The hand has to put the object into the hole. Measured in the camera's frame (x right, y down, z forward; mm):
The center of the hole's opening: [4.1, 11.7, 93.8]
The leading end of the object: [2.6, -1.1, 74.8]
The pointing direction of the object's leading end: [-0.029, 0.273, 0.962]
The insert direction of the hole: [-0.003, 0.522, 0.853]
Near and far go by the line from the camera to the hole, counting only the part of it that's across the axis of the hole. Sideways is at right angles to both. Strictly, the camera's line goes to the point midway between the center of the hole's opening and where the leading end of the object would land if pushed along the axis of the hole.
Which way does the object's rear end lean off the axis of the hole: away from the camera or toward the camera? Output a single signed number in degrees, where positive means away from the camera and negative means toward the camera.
-15
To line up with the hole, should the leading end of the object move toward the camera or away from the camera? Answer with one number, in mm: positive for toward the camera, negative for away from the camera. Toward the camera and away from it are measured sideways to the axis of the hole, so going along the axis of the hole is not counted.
1
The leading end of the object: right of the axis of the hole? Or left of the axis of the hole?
Left
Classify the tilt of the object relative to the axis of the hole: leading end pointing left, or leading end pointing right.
Left
